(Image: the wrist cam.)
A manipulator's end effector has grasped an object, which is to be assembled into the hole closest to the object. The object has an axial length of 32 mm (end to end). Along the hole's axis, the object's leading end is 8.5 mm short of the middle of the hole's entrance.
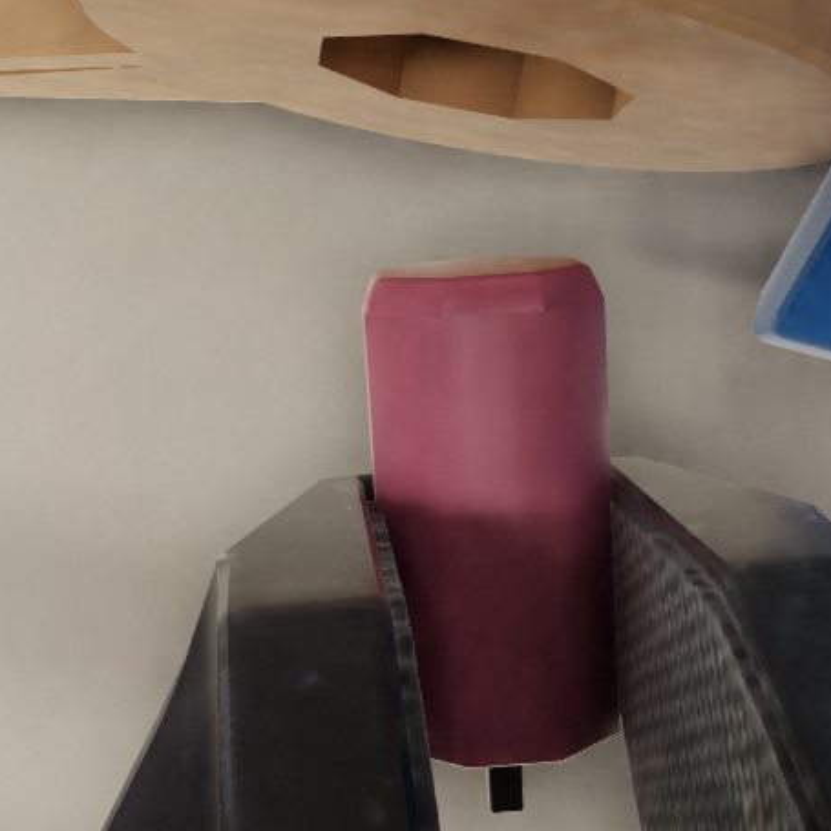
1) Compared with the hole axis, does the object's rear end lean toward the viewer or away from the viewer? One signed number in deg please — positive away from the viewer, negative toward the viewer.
11.0

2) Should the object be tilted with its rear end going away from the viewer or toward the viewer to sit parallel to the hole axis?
toward

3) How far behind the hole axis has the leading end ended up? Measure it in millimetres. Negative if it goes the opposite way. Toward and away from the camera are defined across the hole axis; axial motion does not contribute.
6.9

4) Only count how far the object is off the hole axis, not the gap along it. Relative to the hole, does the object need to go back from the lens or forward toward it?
Forward toward the lens, 6.9 mm.

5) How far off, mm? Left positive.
-2.1 mm

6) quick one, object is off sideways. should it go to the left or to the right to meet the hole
to the left

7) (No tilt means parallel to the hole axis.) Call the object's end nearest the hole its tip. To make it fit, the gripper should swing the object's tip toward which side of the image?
Right

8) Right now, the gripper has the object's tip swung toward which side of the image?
Left

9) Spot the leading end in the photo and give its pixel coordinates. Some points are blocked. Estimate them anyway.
(478, 266)

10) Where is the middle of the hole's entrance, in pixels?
(471, 80)

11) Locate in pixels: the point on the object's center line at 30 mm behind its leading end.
(504, 776)

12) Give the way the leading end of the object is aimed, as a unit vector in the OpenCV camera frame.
[-0.07, -0.97, -0.21]

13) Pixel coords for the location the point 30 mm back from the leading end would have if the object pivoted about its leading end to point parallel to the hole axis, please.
(383, 795)

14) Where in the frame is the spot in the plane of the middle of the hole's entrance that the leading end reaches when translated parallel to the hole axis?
(505, 113)
